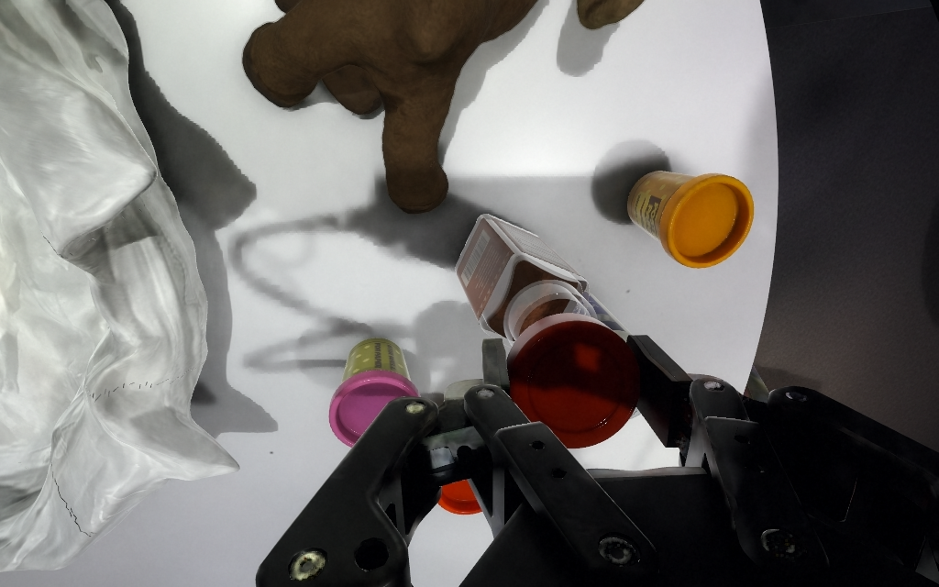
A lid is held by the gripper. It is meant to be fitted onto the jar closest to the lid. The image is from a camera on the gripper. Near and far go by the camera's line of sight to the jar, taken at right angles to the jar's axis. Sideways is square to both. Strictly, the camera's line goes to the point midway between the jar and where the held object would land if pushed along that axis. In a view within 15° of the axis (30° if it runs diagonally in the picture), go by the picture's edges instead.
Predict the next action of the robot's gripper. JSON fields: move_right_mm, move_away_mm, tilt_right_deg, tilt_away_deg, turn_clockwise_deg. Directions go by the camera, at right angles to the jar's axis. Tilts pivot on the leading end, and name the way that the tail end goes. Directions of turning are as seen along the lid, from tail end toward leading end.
{"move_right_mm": 5.6, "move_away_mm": 6.8, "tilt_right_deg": -1, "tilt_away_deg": 19, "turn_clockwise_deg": 0}
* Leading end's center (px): (566, 373)
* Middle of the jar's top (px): (556, 334)
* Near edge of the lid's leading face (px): (530, 324)
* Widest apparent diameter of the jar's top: 90 px
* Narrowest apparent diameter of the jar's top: 74 px
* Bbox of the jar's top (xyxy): [512, 293, 598, 372]
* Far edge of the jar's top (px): (576, 363)
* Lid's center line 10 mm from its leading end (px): (572, 383)
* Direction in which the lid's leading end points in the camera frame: [-0.01, -0.14, 0.99]
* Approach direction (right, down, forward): [-0.19, -0.40, 0.90]
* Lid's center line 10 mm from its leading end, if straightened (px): (577, 390)
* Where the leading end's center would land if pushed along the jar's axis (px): (537, 331)
